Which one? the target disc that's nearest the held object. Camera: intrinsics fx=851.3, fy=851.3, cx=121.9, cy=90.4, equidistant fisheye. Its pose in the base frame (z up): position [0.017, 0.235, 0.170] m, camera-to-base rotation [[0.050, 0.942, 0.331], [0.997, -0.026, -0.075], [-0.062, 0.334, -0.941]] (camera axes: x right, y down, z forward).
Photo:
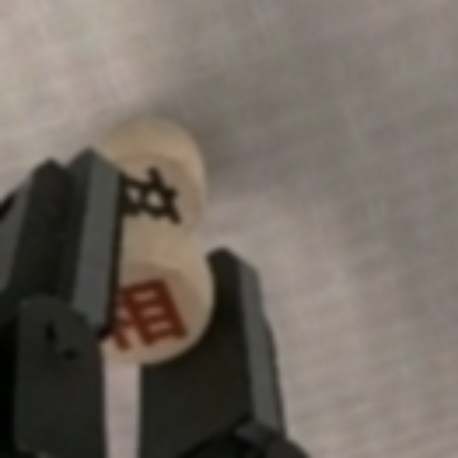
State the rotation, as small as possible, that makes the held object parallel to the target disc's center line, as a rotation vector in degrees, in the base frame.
[0, -10, 0]
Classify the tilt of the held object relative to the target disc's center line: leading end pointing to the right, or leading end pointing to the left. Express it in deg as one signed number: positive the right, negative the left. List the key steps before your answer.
Leading end at (134, 269)
10 mm back along its center line: (132, 313)
If it were straight, that would be at (131, 304)
The difference has a component of 1.6 px to the right
At about 6.66 px/mm, that's 1.6 / 6.66 = 0.2 mm
Its back end leans asin(0.2 / 10) = 1° that way, so its leading end points to the left
Final answer: -1
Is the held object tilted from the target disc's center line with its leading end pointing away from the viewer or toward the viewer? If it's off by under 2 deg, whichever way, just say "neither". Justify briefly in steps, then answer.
If it were straight, the held object would be seen about 32° from end-on
It's seen about 42° from end-on
Its back end leans 42 - 32 = 10° away from the viewer, so its leading end points toward the viewer
Final answer: Toward
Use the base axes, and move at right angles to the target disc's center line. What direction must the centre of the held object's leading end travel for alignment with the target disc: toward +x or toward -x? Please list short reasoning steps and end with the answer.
Move to the right ≈ 0.6 mm, along [0.12, 0.99, 0.00]
Move away from the viewer ≈ 4.4 mm, along [0.99, -0.12, 0.00]
x: 0.6 × 0.12 + 4.4 × 0.99 = 4.4 mm
Final answer: +x
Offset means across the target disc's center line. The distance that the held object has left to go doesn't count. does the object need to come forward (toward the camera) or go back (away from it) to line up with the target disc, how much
back, 4.4 mm
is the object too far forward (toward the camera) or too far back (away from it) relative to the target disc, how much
too far forward, 4.4 mm
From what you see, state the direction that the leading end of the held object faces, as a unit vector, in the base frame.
[-0.17, 0.00, -0.98]
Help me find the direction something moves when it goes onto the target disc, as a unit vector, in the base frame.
[0.00, 0.00, -1.00]
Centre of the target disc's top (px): (144, 204)
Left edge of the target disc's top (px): (84, 198)
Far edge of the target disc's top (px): (139, 255)
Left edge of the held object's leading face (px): (61, 263)
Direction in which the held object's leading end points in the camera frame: [0.05, -0.49, 0.87]
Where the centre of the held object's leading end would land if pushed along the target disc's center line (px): (142, 183)
